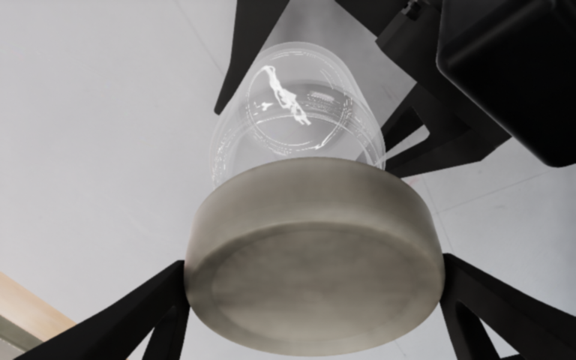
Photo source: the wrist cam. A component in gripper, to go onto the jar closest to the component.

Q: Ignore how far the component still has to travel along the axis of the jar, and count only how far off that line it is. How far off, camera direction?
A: 3.3 mm too far from the camera.
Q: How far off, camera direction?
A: 3.3 mm too far from the camera.
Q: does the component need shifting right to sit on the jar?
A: no
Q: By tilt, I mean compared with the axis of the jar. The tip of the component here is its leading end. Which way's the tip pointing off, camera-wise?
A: Toward the camera.
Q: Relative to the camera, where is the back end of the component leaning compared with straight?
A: Away from the camera
